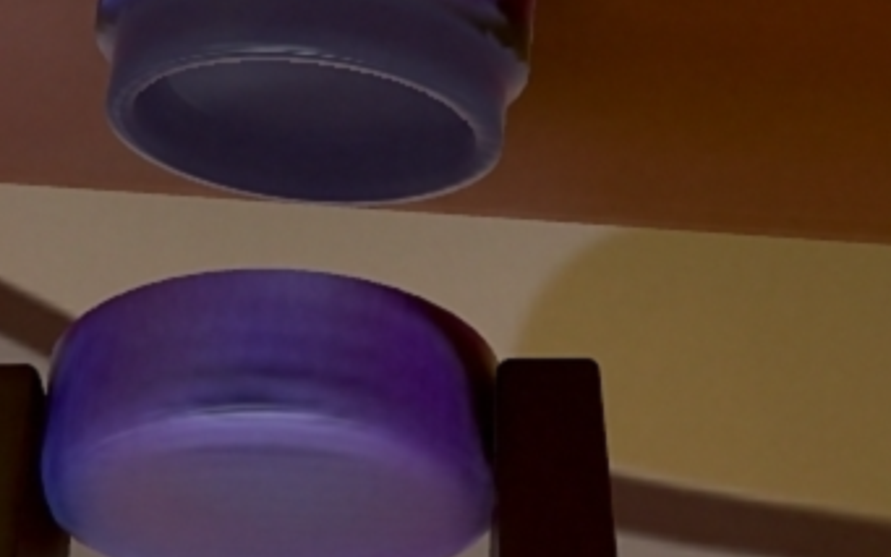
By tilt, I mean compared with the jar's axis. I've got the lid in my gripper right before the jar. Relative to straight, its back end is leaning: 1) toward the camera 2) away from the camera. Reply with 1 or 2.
1

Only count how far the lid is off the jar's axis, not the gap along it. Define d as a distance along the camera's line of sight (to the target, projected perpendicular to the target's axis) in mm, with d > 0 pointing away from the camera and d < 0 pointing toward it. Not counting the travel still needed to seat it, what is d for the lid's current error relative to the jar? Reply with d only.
3.7

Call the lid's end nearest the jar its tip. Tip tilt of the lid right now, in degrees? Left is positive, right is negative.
+4°

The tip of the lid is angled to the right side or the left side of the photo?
It is angled to the left side.
